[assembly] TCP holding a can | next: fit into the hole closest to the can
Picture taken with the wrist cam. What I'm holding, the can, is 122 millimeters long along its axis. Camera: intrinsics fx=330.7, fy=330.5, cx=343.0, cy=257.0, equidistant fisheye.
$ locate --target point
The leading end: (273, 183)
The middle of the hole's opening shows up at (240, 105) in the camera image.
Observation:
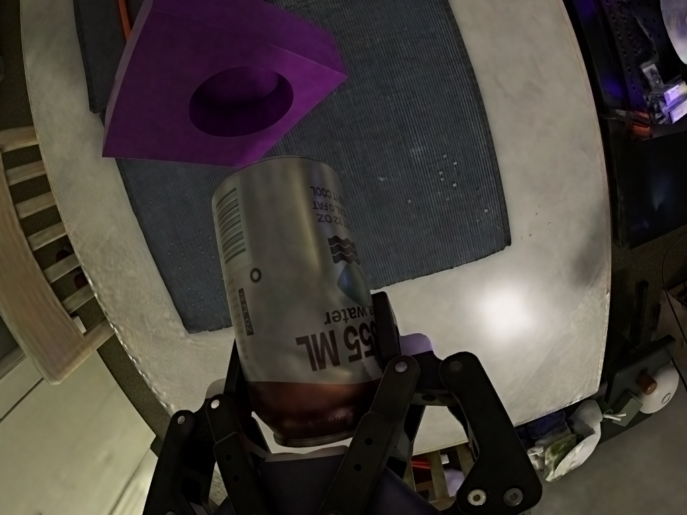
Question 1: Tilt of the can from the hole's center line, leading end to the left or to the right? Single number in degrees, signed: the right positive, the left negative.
1
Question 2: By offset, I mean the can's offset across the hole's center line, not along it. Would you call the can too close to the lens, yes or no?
Yes
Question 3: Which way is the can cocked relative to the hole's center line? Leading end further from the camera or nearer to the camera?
further
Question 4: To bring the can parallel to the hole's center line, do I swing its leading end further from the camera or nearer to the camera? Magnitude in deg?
4 degrees nearer
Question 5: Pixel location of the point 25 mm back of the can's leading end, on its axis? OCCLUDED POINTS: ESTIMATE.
(282, 227)
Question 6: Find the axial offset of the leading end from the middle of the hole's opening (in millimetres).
72
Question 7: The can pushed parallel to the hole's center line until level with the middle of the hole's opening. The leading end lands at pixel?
(253, 83)
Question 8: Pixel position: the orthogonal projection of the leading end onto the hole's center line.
(257, 201)
